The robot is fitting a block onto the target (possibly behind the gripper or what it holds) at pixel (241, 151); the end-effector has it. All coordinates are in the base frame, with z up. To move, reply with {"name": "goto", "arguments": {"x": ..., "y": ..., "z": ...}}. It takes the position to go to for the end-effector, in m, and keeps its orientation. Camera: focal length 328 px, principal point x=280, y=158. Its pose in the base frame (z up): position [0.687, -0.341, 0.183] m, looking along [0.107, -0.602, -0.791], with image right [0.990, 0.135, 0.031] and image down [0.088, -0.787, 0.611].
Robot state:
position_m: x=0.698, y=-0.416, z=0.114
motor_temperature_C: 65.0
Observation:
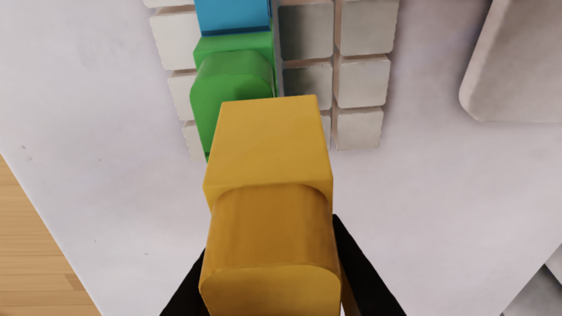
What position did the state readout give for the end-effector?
x=0.698, y=-0.416, z=0.114
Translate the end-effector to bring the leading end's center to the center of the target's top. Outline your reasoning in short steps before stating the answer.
Now at x=0.698, y=-0.416, z=0.114
Move by x=-0.014, y=0.004, z=-0.005
x: 0.698 - 0.014 = 0.684
y: -0.416 + 0.004 = -0.412
z: 0.114 - 0.005 = 0.109
So: {"name": "goto", "arguments": {"x": 0.684, "y": -0.412, "z": 0.109}}
